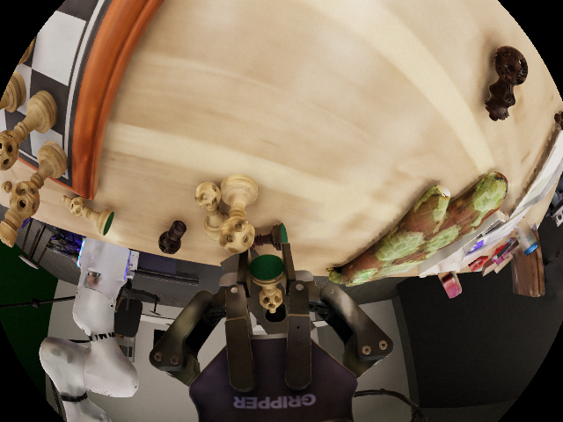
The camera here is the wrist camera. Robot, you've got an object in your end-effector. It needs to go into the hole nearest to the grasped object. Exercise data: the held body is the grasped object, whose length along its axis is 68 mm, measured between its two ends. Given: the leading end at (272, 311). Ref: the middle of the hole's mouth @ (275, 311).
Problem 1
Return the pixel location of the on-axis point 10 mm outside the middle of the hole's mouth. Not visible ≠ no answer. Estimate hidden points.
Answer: (275, 310)

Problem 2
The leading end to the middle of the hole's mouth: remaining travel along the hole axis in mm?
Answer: Unclear from nearly end-on: about 0 to 14 mm. A side view would help.

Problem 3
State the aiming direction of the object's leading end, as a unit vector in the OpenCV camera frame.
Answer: [0.05, 0.85, 0.52]

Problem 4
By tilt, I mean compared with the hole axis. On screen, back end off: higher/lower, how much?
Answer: Higher, 21°

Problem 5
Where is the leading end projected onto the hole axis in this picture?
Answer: (275, 311)

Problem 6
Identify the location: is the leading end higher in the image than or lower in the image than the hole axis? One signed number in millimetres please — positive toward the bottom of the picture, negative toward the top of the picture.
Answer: 0.1

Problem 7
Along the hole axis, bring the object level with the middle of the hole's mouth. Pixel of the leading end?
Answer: (272, 311)

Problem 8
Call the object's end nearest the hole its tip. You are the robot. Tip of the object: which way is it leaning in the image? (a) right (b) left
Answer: a

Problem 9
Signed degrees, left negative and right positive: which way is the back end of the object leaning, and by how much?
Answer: -3°

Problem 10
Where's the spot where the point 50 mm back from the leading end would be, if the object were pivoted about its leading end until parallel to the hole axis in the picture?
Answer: (270, 300)

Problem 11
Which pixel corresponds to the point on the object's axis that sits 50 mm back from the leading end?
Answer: (268, 281)
